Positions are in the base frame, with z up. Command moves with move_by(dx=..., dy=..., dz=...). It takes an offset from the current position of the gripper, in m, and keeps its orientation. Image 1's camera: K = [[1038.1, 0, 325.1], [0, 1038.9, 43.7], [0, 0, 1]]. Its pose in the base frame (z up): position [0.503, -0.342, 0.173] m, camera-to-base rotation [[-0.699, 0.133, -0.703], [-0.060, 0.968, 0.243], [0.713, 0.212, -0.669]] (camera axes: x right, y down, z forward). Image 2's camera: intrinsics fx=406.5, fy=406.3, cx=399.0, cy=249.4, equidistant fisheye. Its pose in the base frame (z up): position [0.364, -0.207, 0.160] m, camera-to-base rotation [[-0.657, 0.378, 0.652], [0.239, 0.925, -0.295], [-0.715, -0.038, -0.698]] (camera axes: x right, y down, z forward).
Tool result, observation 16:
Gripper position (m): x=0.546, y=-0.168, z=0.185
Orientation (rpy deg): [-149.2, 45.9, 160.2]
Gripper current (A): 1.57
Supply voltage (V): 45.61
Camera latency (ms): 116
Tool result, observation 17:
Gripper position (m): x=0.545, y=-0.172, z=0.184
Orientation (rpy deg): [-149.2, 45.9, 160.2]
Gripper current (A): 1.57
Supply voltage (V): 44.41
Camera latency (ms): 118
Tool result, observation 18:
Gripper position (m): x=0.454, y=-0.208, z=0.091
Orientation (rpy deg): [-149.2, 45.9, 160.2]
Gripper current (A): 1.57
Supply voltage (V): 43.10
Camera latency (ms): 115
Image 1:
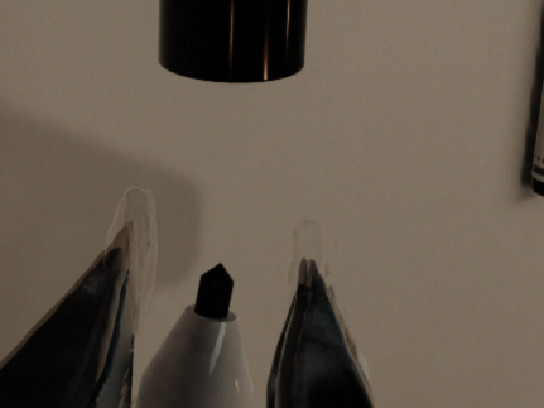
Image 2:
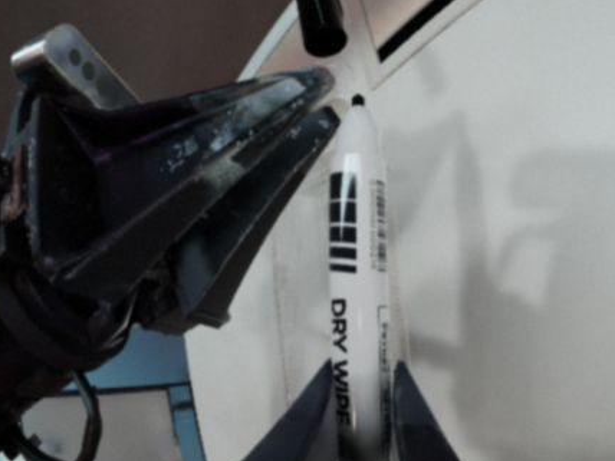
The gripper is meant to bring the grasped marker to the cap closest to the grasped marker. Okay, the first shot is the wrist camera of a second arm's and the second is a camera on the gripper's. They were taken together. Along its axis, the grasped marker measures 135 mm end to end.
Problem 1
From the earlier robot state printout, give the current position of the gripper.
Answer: x=0.454, y=-0.208, z=0.091
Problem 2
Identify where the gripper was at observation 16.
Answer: x=0.546, y=-0.168, z=0.185
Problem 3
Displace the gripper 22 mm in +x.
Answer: move_by(dx=0.022, dy=0.000, dz=0.000)
